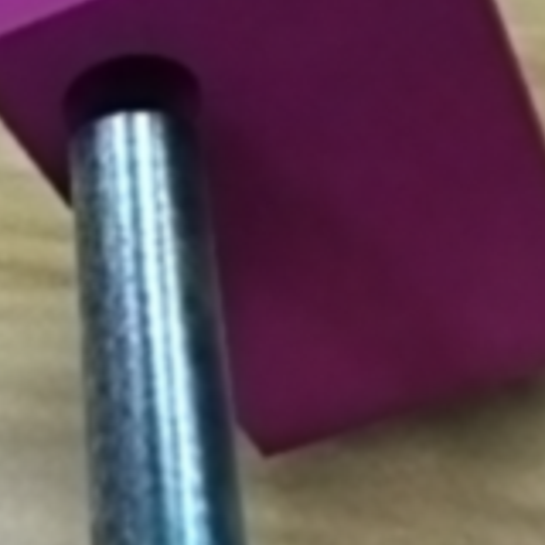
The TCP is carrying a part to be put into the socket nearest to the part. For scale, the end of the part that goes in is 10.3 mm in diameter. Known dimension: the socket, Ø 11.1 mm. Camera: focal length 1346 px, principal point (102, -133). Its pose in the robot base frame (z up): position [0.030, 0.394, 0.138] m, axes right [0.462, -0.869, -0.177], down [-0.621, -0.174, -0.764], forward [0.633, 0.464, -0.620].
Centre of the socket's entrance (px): (132, 104)
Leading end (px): (135, 136)
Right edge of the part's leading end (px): (200, 129)
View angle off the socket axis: 48 degrees
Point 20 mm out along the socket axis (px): (167, 329)
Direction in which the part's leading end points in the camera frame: [-0.06, -0.80, 0.59]
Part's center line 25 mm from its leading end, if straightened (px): (181, 437)
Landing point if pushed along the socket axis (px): (132, 122)
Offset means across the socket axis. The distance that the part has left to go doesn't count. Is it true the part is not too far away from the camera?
No
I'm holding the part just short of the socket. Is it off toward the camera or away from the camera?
It's off away from the camera.
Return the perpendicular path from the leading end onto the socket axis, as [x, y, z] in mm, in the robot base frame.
[0.2, -0.3, 2.1]
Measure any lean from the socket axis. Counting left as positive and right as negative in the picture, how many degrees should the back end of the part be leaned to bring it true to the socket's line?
-4°
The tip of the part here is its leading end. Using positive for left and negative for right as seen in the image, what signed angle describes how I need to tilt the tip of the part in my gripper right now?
4°
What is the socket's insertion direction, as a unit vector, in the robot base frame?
[0.83, 0.56, 0.00]
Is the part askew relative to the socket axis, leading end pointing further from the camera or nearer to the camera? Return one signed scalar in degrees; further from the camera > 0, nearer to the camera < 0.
-15
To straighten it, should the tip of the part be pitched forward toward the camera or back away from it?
The tip should be pitched back away from the camera.
